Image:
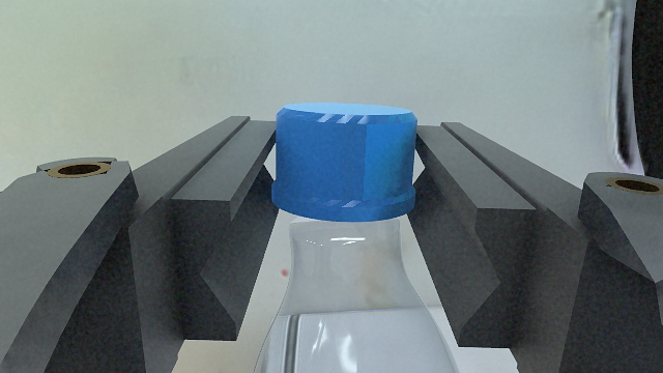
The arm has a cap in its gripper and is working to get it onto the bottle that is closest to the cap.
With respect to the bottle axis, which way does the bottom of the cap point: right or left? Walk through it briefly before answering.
Bottom at (343, 199)
20 mm back along its center line: (346, 112)
If it were straight, that would be at (336, 112)
The difference has a component of 10.0 px right
At about 4.54 px/mm, that's 10.0 / 4.54 = 2.2 mm
Its tail end leans asin(2.2 / 20) = 6° that way, so its bottom points left
Final answer: Left
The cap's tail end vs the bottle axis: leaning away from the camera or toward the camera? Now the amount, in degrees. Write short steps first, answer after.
If it were straight, the cap would be seen about 74° from end-on
It's seen about 74° from end-on
Its tail end leans 74 - 74 = 0°
Final answer: 0°
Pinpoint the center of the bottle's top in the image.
(343, 222)
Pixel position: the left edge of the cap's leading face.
(272, 196)
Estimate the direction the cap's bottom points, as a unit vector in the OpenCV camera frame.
[-0.03, 0.97, 0.26]
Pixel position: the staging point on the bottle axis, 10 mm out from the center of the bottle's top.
(340, 180)
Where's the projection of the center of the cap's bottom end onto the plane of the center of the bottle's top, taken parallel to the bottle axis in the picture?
(344, 221)
